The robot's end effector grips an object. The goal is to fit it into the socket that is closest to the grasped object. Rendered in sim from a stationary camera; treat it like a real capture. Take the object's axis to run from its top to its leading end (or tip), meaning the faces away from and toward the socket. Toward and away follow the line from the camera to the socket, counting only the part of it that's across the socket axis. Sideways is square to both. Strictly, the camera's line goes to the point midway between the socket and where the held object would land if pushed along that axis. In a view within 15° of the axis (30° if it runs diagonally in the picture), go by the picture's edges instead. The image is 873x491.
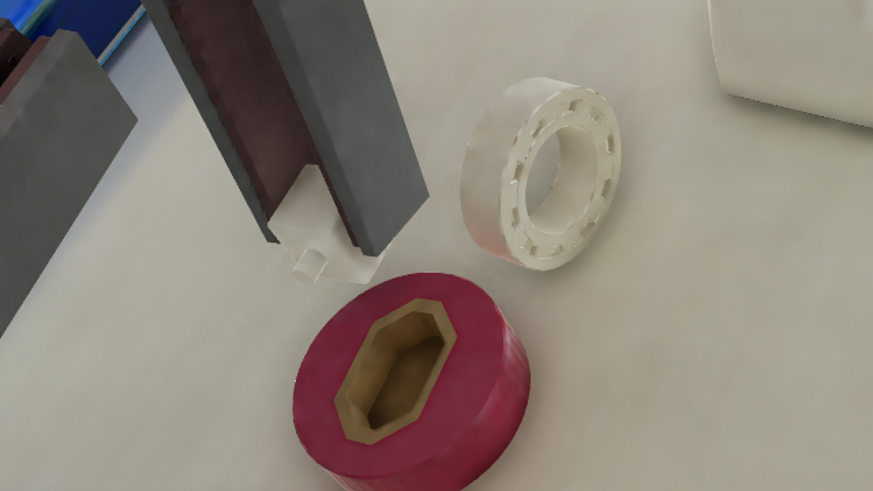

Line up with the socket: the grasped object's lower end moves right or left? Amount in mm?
10 mm left
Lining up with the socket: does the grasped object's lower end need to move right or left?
left
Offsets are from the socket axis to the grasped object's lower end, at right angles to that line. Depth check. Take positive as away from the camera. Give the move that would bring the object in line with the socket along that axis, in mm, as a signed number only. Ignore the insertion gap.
-10
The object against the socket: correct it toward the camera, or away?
toward the camera
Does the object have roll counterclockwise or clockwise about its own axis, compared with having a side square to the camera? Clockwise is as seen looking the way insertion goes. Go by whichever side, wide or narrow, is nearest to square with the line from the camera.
counterclockwise
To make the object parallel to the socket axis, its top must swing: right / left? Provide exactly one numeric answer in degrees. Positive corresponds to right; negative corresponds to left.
-2
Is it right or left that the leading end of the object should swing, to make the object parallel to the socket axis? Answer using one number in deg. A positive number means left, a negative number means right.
-2
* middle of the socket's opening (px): (394, 368)
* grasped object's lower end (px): (355, 249)
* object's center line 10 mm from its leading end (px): (333, 219)
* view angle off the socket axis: 43°
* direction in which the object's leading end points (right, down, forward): [0.40, 0.62, 0.67]
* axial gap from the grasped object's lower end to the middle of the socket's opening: 26 mm
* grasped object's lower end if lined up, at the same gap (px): (338, 304)
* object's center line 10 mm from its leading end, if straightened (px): (332, 220)
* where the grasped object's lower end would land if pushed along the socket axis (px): (408, 316)
